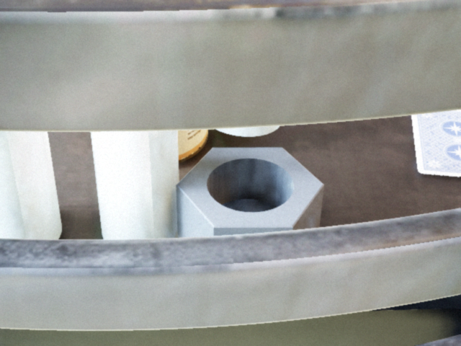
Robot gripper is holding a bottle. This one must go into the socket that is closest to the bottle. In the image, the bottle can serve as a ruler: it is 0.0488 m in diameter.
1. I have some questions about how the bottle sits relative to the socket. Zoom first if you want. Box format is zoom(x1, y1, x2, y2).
zoom(130, 60, 350, 280)
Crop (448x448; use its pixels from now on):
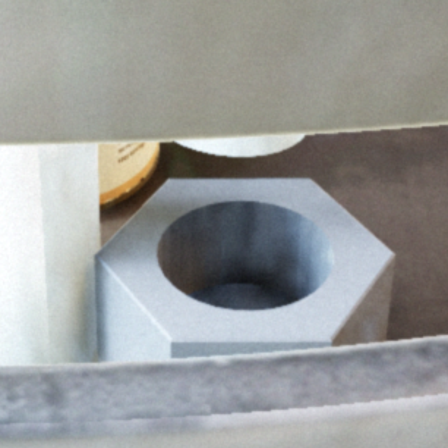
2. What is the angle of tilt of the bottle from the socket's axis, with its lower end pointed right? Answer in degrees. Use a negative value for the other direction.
-6
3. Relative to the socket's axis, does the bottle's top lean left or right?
Right
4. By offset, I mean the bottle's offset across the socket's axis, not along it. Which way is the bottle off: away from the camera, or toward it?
away
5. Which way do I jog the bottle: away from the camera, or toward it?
toward
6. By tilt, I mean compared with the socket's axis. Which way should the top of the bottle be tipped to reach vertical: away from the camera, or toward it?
toward
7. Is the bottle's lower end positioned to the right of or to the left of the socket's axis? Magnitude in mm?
7 mm left
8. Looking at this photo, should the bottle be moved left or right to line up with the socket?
It should be moved right.
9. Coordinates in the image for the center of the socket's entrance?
(245, 253)
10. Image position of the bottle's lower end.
(225, 109)
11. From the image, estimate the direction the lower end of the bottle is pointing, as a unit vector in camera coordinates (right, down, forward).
[-0.12, 0.81, 0.57]
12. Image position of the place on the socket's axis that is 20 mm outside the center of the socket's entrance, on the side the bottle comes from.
(247, 196)
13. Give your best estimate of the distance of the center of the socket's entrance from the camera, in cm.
45.2 cm
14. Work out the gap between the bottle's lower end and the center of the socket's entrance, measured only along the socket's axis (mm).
32
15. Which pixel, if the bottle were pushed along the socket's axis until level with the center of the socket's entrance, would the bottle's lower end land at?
(222, 199)
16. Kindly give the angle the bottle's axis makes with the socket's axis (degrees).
6
